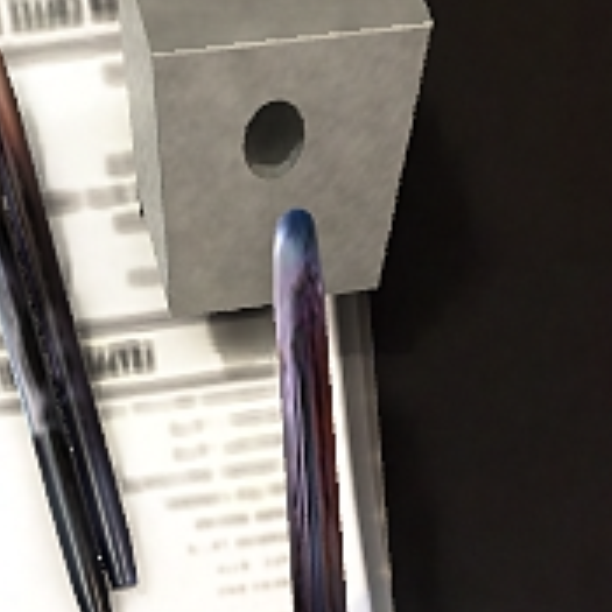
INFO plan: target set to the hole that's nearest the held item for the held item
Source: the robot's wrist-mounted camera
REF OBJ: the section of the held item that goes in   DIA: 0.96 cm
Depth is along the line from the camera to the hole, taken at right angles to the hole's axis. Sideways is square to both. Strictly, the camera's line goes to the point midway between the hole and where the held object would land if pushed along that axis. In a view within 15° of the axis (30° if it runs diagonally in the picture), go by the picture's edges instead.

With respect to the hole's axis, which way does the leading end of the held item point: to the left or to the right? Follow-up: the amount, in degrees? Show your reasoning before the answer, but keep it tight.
Leading end at (295, 228)
50 mm back along its center line: (310, 461)
If it were straight, that would be at (364, 446)
The difference has a component of 56.5 px to the left
At about 5.96 px/mm, that's 56.5 / 5.96 = 9.5 mm
Its back end leans asin(9.5 / 50) = 11° that way, so its leading end points to the right
=> right, 11°
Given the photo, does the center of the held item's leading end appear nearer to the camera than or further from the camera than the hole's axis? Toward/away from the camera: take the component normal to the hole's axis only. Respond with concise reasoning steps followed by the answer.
Leading end at (295, 228), hole at (274, 141)
Gap along the axis ≈ 25.2 mm
Pushed straight in, it lands at (264, 131)
Its miss has a component of 14.4 px nearer to the camera
Scale that way ≈ 5.72 px/mm
Offset = 14.4 / 5.72 = 2.5 mm
=> nearer
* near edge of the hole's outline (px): (262, 105)
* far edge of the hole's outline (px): (284, 175)
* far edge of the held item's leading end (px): (302, 249)
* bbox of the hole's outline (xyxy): [242, 100, 305, 179]
